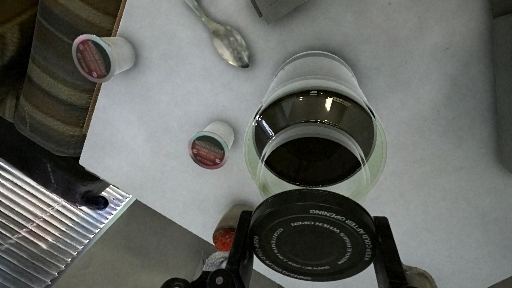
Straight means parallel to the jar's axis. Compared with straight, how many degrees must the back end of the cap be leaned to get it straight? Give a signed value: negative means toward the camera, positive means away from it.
-8.3°
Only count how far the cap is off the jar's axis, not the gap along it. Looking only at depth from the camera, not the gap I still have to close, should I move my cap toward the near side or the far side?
Toward the near side.
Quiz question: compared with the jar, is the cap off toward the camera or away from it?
Away from it
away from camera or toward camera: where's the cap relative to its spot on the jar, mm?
away from camera, 25 mm
